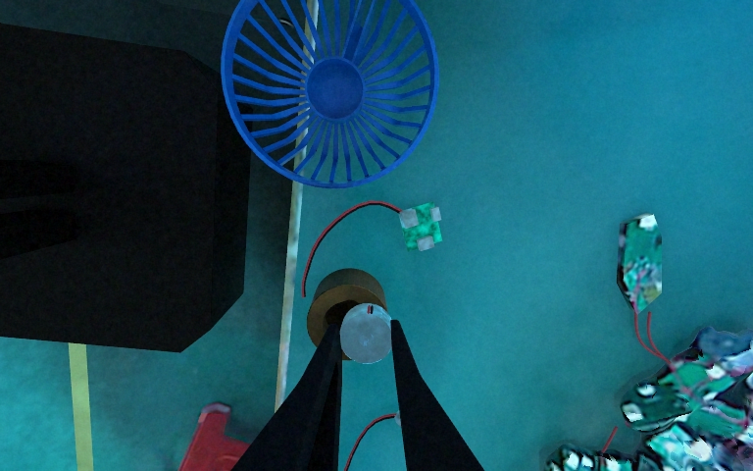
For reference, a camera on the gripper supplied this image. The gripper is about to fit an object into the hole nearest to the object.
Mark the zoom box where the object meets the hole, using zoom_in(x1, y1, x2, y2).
zoom_in(250, 240, 420, 410)
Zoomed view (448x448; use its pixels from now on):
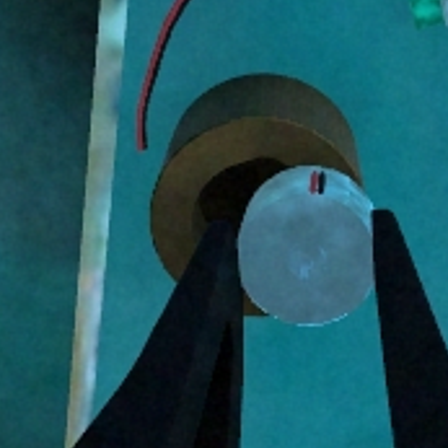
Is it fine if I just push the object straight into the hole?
Not yet. Swing the object's back end 4 degrees right and 6 degrees away from the camera, pivoting on its leading end. Shift the object 9.3 mm left and 1.2 mm away from the camera. Then guide it straight in.
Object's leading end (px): (310, 231)
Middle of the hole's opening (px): (259, 220)
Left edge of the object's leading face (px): (243, 229)
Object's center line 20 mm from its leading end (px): (305, 281)
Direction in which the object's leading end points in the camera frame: [0.02, -0.12, 0.99]
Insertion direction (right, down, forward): [-0.05, -0.21, 0.98]
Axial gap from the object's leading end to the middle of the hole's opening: 6.2 mm
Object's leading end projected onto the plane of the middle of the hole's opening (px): (309, 214)
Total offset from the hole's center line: 9.4 mm
